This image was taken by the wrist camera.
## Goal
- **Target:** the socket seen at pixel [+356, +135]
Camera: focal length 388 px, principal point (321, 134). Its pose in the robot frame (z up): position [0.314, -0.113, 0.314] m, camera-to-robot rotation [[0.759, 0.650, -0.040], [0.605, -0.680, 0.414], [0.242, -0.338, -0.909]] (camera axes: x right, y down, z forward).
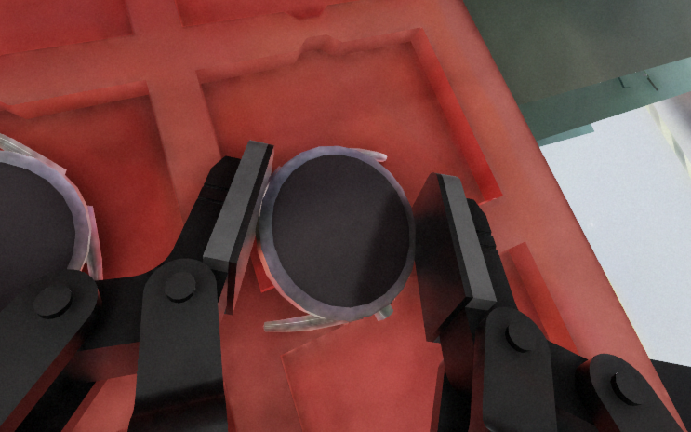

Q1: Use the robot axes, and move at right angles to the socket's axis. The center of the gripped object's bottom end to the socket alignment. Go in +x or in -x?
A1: -x
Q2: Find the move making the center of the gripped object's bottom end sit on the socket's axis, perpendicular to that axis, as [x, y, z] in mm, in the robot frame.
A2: [-11.6, 33.4, 0.0]
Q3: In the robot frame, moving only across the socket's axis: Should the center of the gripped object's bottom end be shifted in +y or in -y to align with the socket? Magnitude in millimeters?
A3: +y, 33.4 mm
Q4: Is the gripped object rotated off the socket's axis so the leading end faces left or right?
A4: Left
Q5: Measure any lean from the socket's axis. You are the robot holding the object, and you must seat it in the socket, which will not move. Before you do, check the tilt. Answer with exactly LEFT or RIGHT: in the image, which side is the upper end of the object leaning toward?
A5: RIGHT
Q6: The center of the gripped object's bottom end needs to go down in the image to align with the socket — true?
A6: No
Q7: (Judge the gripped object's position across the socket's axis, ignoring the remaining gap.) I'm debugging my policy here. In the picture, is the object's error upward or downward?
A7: Downward
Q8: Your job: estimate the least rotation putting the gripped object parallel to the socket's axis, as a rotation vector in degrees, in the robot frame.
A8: [7, -4, 0]
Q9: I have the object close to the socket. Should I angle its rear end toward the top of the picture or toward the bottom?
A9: Bottom
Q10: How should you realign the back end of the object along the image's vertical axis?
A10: Tilt it down
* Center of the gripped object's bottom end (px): (330, 231)
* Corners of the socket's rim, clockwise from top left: (190, 58), (418, 17), (509, 207), (264, 309)
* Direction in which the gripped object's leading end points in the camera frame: [-0.36, 0.37, 0.86]
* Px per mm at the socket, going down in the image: 2.7
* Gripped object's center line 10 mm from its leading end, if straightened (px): (339, 227)
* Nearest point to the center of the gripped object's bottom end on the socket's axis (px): (363, 128)
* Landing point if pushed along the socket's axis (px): (323, 234)
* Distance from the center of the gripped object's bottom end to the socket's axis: 35.4 mm
